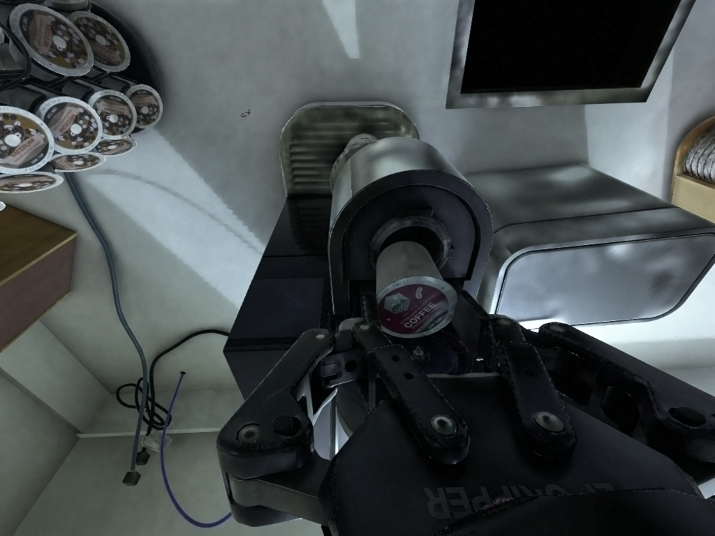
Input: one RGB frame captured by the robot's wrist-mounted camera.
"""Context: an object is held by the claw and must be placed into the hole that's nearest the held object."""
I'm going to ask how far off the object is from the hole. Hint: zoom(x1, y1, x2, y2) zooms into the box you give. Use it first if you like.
zoom(320, 200, 470, 350)
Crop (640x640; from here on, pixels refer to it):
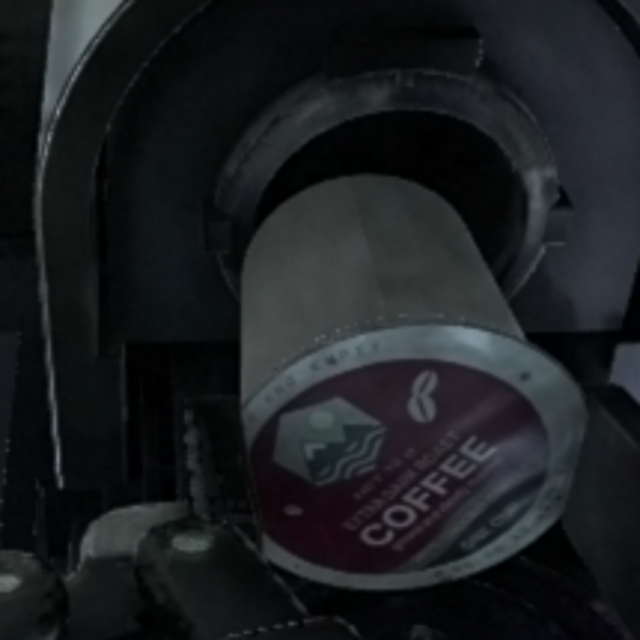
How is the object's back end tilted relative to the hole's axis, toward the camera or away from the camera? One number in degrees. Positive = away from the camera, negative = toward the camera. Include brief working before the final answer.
Leading end at (356, 270)
30 mm back along its center line: (386, 395)
If it were straight, that would be at (389, 391)
The difference has a component of 2.3 px away from the camera
At about 5.22 px/mm, that's 2.3 / 5.22 = 0.4 mm
Its back end leans asin(0.4 / 30) = 1° that way, so its leading end points toward the camera
Final answer: 1
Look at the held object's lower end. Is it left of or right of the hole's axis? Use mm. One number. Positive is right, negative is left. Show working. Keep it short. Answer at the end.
Leading end at (356, 270), hole at (388, 233)
Gap along the axis ≈ 7.6 mm
Pushed straight in, it lands at (348, 243)
Its miss has a component of 41.2 px left
Scale that way ≈ 6.08 px/mm
Offset = 41.2 / 6.08 = 6.8 mm
Final answer: -6.8
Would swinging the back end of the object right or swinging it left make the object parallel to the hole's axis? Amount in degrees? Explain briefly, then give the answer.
Leading end at (356, 270)
30 mm back along its center line: (386, 395)
If it were straight, that would be at (389, 391)
The difference has a component of 3.7 px left
At about 7.07 px/mm, that's 3.7 / 7.07 = 0.5 mm
Its back end leans asin(0.5 / 30) = 1° that way, so its leading end points right
Final answer: 1 degree right
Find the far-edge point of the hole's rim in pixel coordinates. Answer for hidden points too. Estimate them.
(418, 336)
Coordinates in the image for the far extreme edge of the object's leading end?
(381, 352)
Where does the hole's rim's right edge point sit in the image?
(526, 192)
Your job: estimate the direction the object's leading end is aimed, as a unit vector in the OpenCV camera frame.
[-0.02, -0.61, 0.79]
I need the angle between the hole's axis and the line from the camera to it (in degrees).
36
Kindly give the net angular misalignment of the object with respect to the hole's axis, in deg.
1
